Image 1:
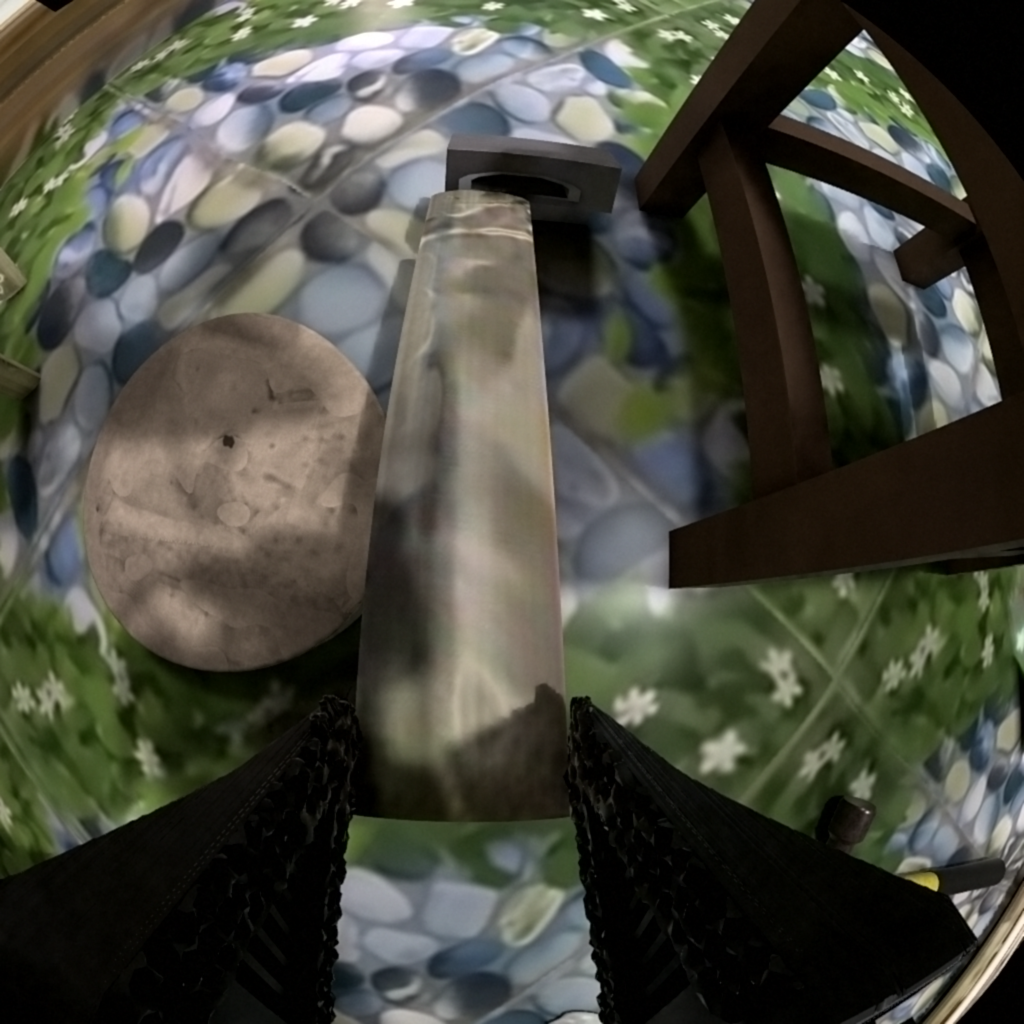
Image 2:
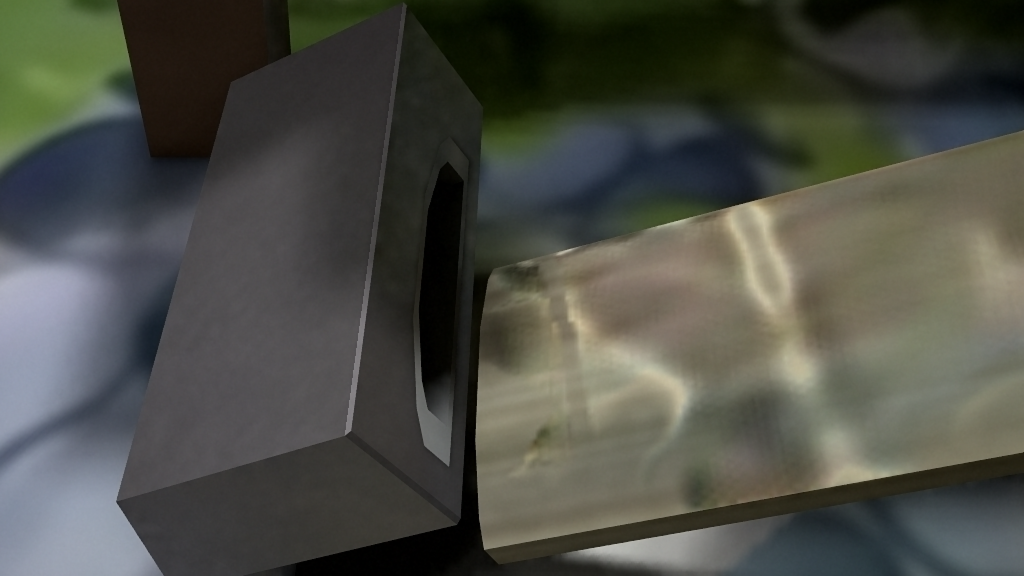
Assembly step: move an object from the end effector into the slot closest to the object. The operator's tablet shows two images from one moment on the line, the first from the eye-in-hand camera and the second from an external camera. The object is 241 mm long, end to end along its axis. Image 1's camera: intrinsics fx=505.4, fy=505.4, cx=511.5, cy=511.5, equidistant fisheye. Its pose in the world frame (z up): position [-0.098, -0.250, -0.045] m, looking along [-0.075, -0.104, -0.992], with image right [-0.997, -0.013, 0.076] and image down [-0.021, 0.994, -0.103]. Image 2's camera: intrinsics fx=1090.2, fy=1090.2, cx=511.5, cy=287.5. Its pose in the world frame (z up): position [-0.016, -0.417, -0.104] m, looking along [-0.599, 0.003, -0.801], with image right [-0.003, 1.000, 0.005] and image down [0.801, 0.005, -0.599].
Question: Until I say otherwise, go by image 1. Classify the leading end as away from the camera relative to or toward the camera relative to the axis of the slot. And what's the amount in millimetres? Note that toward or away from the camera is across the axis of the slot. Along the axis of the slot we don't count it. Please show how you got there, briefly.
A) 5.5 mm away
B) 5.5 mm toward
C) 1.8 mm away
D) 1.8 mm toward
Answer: Image 1: leading end at [480, 198], slot at [520, 184]
Image 2: leading end at [490, 397], slot at [440, 275]
Let g be the gap along the axis, d the offset away from image 1's camera, and s the offset to the right in image 1
s ≈ -19.2 mm
In image 1 it looks 4.4 mm out along the axis: 0.31 g + 0.94 d + 0.12 s = 4.4
In image 2 it looks 1.1 mm out along the axis: 0.9 g + 0.35 d + 0.27 s = 1.1
Solving: g = 4.8 mm, d = 5.5 mm
So: A
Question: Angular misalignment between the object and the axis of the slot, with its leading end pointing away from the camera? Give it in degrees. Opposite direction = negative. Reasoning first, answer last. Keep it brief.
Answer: If it were straight, the object would be seen about 19° from end-on
It's seen about 25° from end-on
Its tail end leans 25 - 19 = 6° away from the camera, so its leading end points toward the camera
So: -6
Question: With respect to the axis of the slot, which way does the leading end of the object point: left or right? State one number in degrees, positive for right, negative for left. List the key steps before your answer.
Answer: Leading end at [480, 198]
50 mm back along its center line: [476, 249]
If it were straight, that would be at [477, 238]
The difference has a component of 0.8 px left
At about 2.53 px/mm, that's 0.8 / 2.53 = 0.3 mm
Its tail end leans asin(0.3 / 50) = 0° that way
So: 0
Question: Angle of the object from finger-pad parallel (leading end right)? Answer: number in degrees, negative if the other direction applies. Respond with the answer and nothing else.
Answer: 0
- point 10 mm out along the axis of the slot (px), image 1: [521, 190]
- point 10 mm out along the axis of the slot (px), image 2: [499, 255]
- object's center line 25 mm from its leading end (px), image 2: [661, 359]
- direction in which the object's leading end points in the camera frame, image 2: [-0.92, 0.24, 0.32]
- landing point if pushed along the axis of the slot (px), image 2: [460, 406]
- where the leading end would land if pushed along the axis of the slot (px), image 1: [480, 195]
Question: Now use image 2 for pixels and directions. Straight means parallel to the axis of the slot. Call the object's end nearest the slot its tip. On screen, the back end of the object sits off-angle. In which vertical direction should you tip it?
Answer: Up
